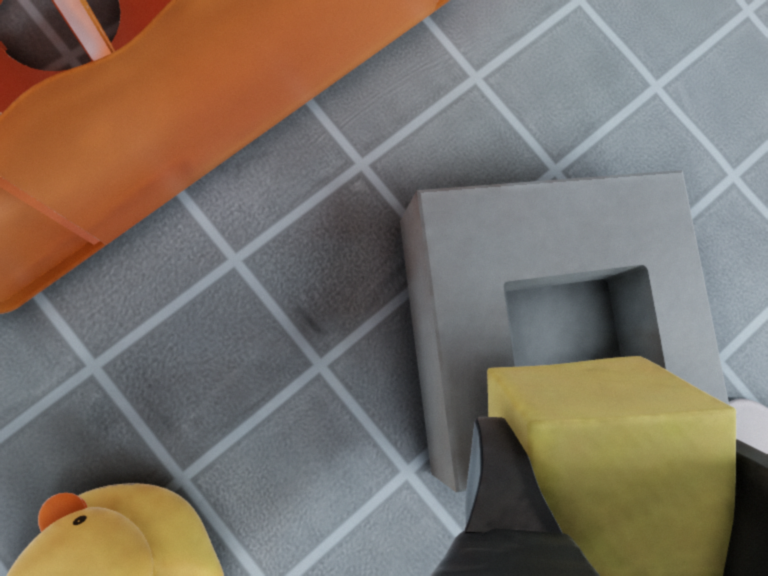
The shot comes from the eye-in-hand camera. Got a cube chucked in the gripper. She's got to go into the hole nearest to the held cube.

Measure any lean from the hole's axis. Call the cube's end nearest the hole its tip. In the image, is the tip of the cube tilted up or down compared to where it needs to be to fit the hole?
up
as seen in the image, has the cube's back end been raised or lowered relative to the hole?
it's been lowered.
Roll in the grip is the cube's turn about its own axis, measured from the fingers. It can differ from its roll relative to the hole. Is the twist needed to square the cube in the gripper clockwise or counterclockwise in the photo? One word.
clockwise
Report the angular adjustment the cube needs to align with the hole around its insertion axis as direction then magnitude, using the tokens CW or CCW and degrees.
CCW 2.9
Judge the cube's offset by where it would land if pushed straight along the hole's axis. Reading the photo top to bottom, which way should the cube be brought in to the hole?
Toward the top
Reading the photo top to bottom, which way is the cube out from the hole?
Toward the bottom
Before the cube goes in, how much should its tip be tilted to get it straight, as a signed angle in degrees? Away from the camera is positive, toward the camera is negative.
-6.4°
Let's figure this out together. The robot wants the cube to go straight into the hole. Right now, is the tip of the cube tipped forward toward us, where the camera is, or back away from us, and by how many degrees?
Back away from us, 6.4 degrees.
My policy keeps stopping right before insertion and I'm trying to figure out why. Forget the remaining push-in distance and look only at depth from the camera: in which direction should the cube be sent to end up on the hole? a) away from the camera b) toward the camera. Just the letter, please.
a
